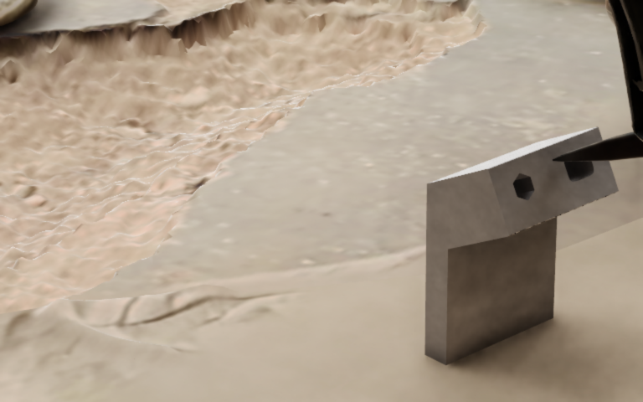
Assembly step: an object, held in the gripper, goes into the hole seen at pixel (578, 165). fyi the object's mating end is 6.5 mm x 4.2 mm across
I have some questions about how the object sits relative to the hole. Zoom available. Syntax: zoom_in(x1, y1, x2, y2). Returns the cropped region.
zoom_in(473, 80, 643, 250)
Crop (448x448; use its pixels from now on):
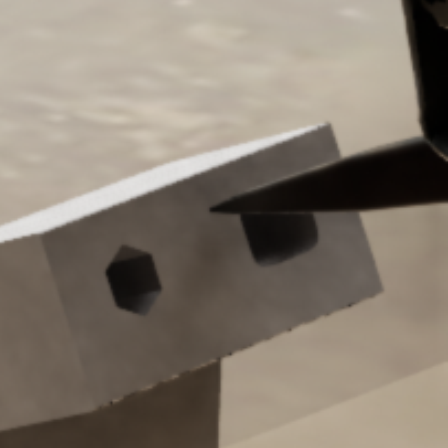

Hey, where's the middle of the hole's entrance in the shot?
x=279, y=223

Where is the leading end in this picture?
x=227, y=203

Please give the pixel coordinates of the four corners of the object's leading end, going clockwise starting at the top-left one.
x=207, y=205, x=243, y=190, x=247, y=201, x=210, y=216

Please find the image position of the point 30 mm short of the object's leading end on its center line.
x=429, y=168

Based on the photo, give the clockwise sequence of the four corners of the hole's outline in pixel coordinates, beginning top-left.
x=234, y=201, x=300, y=175, x=323, y=245, x=257, y=271

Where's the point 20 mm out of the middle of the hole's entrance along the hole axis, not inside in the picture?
x=411, y=192

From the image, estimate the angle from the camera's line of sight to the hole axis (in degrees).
43 degrees

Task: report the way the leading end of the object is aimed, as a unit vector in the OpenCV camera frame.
[-0.59, 0.10, 0.80]

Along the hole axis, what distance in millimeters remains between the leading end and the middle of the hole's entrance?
1.6 mm

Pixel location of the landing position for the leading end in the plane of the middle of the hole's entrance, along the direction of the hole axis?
x=216, y=205

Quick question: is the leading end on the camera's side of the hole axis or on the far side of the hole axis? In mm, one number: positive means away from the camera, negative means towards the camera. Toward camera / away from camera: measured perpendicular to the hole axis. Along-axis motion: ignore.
-8.0

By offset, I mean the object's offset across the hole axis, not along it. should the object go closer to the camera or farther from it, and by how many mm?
farther from the camera, 8.0 mm

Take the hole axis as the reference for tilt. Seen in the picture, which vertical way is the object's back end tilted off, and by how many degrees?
Down, 3°

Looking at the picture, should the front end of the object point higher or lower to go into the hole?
lower

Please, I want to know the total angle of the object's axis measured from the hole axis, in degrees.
3 degrees
